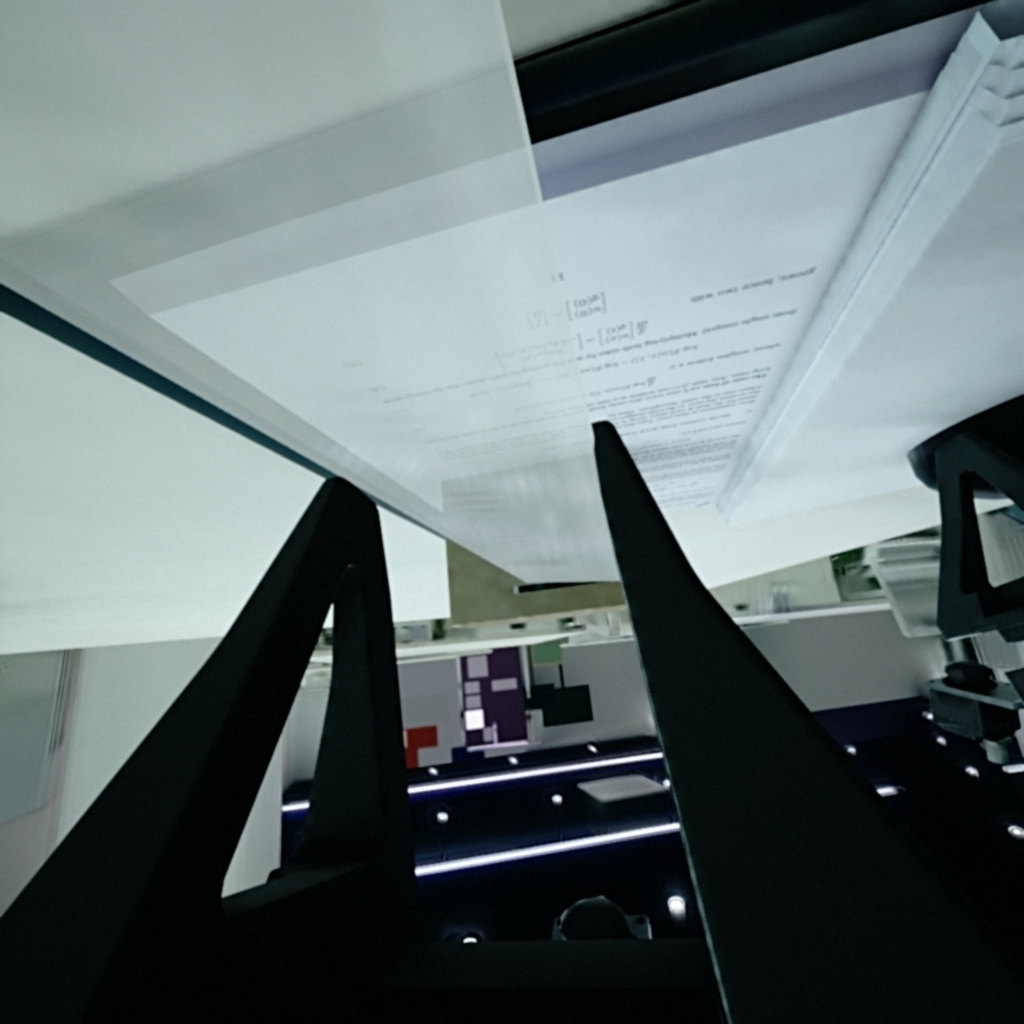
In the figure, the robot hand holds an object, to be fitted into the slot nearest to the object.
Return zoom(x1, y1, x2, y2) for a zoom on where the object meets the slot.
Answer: zoom(470, 420, 720, 670)
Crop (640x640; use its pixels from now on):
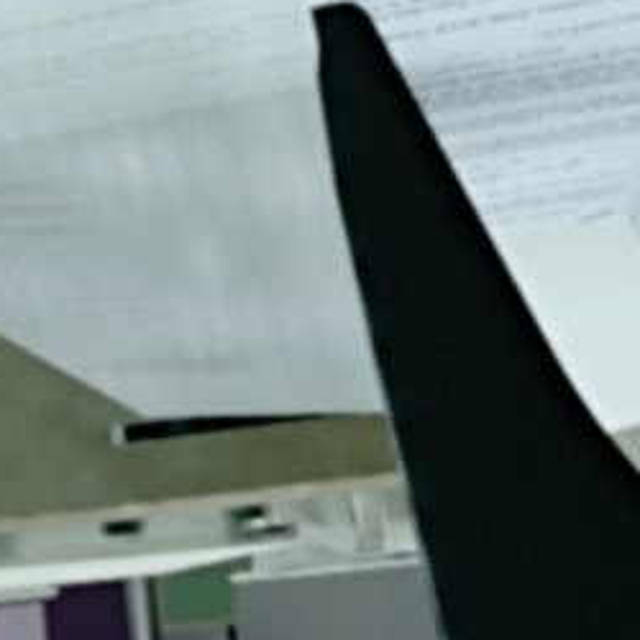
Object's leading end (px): (266, 408)
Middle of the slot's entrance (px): (245, 418)
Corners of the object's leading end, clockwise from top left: (145, 405), (393, 399), (393, 411), (145, 416)
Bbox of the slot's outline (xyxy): [122, 391, 373, 443]
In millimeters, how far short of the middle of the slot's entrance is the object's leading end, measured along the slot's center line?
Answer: Unclear when looking along the axis: probably 0 to 11 mm. A side view would settle it.
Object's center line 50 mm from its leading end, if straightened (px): (216, 364)
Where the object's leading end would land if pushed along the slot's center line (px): (269, 410)
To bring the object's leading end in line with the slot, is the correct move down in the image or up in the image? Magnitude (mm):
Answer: Down, 1 mm
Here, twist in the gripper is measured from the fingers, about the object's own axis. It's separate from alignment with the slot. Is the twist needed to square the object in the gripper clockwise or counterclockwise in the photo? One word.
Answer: counterclockwise
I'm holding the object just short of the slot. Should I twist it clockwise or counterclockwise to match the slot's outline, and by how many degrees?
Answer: Counterclockwise, 6 degrees.
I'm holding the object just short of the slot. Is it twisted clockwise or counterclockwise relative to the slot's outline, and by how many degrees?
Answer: Clockwise, 6 degrees.
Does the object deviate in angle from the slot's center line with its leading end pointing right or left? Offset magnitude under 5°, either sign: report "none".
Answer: none
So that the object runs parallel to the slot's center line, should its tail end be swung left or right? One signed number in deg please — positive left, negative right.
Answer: 1
